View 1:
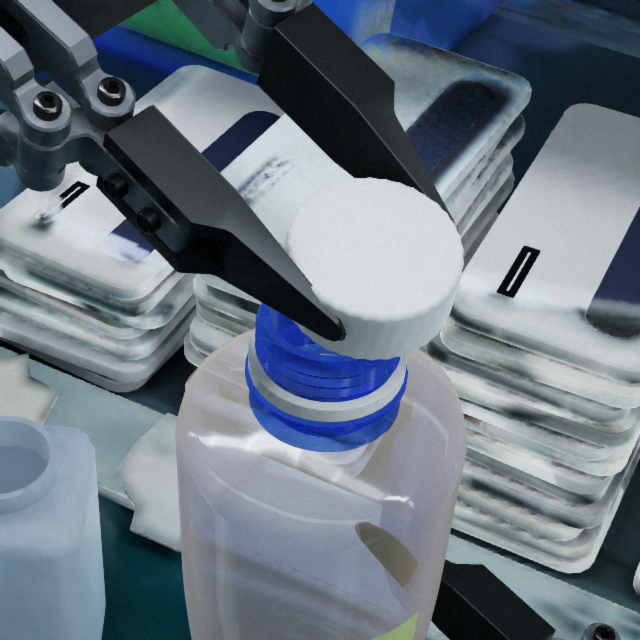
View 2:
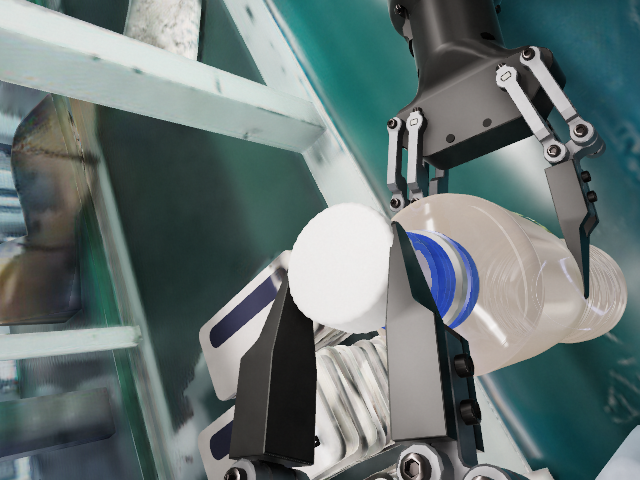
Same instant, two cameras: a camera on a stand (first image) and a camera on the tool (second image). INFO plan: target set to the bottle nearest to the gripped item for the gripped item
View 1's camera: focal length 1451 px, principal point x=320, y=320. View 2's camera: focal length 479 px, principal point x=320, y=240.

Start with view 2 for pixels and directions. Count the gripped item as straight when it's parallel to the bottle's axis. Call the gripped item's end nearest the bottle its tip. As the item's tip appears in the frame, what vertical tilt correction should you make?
Tip tilted up
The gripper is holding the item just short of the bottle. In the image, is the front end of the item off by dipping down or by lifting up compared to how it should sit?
down
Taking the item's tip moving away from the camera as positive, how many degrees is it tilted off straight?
3°
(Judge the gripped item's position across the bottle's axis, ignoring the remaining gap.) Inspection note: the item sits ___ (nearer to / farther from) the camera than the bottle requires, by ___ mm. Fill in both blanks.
Farther from, 7.1 mm
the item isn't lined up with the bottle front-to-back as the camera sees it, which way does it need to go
forward, toward the camera
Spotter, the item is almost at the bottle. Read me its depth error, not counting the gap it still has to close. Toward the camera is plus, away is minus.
-7.1 mm
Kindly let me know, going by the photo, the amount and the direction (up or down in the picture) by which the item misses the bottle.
Up, 1.8 mm
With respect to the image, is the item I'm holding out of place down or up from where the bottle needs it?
up
